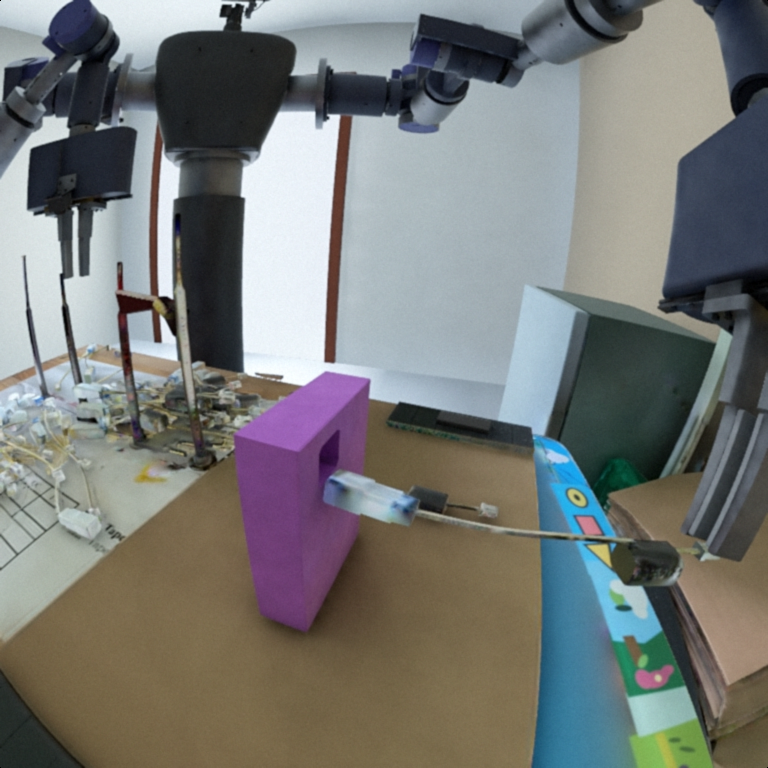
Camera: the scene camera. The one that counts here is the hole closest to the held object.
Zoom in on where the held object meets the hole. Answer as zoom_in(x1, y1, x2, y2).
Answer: zoom_in(270, 390, 470, 590)
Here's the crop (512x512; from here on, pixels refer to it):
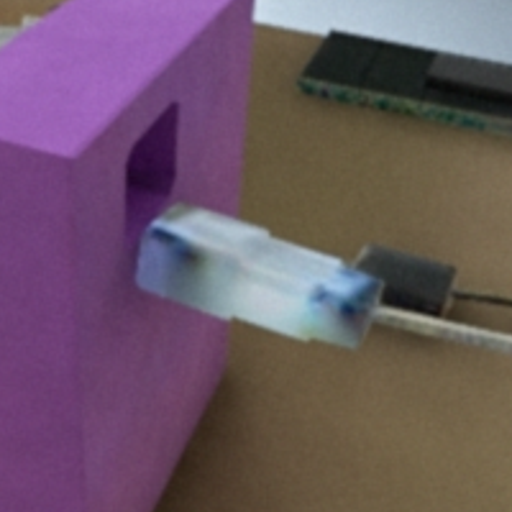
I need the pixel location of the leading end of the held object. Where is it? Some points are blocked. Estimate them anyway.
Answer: (156, 242)
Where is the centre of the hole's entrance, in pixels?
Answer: (152, 173)
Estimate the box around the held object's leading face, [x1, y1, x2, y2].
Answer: [133, 196, 178, 290]
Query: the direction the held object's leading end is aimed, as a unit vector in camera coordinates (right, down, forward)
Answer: [-0.94, -0.22, 0.26]
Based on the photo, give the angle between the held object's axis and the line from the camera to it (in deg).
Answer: 71 degrees
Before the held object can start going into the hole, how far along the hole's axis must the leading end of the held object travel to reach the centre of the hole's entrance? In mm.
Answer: 1 mm
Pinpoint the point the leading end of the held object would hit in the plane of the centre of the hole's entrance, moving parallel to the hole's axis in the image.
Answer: (146, 240)
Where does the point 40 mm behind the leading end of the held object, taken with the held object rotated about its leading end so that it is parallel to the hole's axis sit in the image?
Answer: (461, 311)
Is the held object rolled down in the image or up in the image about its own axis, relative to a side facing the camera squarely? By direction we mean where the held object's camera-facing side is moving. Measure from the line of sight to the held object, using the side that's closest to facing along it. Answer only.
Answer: Down
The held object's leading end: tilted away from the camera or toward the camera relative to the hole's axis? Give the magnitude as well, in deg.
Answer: Away, 2 degrees
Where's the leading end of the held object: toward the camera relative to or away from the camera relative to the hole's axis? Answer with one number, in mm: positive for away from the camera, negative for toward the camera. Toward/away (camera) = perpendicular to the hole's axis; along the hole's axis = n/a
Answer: 4
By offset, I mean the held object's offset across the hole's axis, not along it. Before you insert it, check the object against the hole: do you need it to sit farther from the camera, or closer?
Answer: Closer
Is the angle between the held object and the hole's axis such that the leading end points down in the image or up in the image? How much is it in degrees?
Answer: Up, 4 degrees
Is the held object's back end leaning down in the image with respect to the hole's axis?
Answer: Yes
